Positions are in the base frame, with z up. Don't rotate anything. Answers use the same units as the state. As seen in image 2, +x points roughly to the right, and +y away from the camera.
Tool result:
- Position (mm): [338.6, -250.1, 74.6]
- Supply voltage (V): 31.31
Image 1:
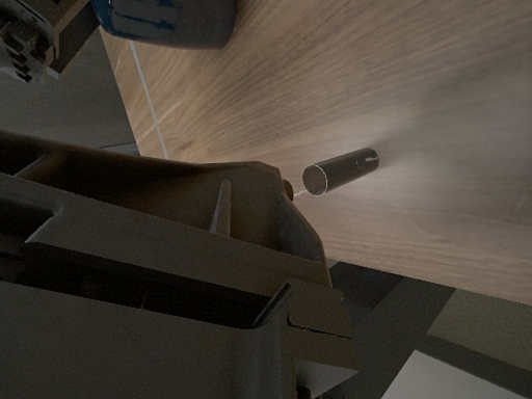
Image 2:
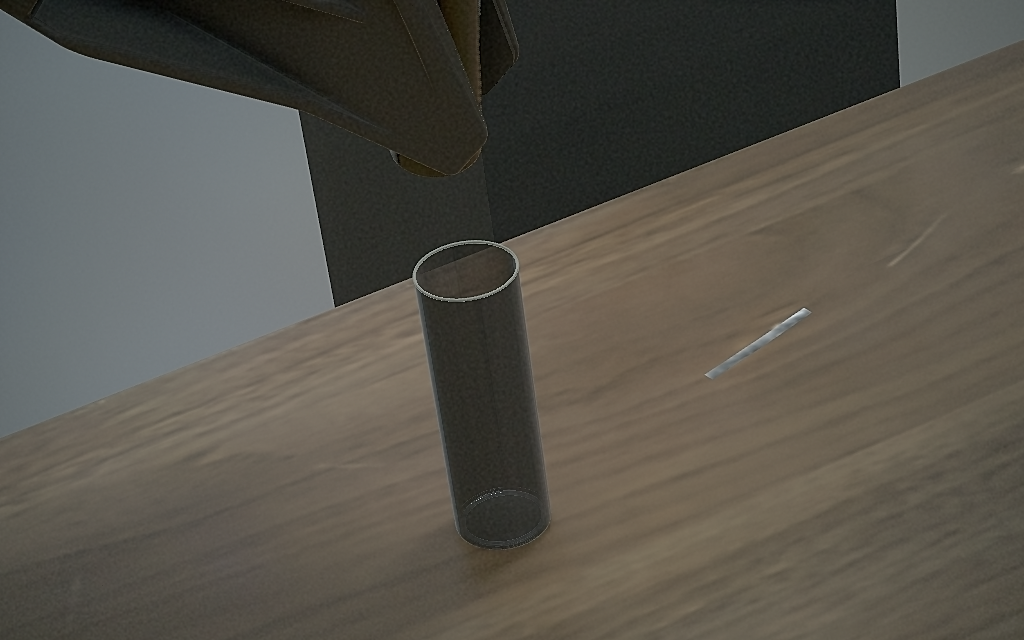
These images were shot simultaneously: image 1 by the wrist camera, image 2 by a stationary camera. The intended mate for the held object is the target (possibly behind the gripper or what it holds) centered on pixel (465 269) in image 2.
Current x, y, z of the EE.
[338.6, -250.1, 74.6]

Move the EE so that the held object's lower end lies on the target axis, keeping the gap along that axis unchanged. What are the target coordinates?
[340.5, -249.8, 74.6]

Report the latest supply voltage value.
31.31 V
